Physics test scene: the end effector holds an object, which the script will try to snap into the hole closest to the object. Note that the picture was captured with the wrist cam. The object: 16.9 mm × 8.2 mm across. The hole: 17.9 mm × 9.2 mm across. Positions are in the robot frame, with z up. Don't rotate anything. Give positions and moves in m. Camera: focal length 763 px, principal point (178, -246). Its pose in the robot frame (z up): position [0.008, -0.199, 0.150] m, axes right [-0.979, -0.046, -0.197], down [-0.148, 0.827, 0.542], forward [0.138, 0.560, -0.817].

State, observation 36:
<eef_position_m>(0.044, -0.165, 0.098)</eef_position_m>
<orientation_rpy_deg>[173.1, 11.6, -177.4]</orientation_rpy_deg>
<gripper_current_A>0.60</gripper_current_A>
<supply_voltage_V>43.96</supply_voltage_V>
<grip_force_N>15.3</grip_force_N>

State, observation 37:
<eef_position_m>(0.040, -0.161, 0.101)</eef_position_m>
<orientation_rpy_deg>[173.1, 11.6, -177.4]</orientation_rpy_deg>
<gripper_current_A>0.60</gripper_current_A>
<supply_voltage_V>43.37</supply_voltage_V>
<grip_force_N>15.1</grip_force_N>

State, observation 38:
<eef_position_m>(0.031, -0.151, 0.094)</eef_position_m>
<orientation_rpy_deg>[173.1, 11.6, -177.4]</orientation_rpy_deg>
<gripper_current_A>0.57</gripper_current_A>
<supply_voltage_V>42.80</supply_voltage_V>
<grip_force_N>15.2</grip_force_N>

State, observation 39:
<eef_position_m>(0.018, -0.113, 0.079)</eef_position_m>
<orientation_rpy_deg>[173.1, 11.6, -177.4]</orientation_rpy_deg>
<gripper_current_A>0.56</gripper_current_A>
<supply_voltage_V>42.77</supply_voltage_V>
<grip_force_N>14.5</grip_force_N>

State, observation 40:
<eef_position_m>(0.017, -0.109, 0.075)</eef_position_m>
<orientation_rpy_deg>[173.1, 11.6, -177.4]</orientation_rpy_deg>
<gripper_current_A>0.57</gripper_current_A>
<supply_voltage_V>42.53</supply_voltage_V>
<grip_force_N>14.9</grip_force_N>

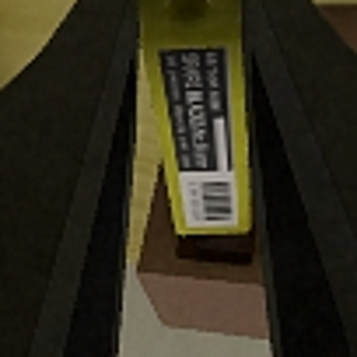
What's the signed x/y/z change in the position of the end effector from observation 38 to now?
(-0.014, 0.042, -0.019)
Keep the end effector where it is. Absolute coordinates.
(0.017, -0.109, 0.075)
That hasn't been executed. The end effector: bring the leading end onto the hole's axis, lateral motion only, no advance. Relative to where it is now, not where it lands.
(-0.001, 0.000, 0.004)
